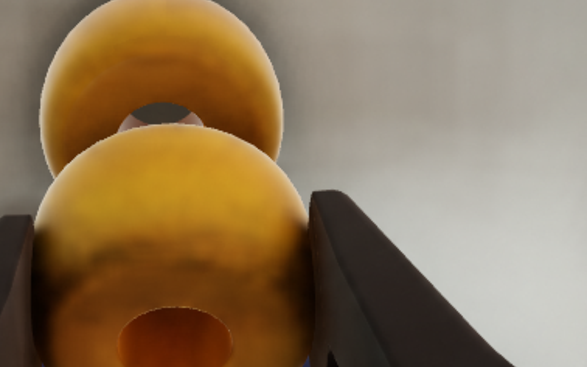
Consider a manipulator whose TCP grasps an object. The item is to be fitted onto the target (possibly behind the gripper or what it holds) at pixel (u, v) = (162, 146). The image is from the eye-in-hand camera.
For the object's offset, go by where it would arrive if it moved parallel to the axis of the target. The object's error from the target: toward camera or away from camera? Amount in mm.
Away from camera, 2.8 mm.

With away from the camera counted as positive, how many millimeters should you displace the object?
-2.8 mm

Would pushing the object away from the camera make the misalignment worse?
Yes

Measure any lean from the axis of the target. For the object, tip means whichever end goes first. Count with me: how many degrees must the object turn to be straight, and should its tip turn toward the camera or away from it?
14 degrees, away from the camera.

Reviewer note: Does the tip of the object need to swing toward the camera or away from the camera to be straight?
The tip needs to swing 14° away from the camera.

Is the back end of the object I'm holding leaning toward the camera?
No.
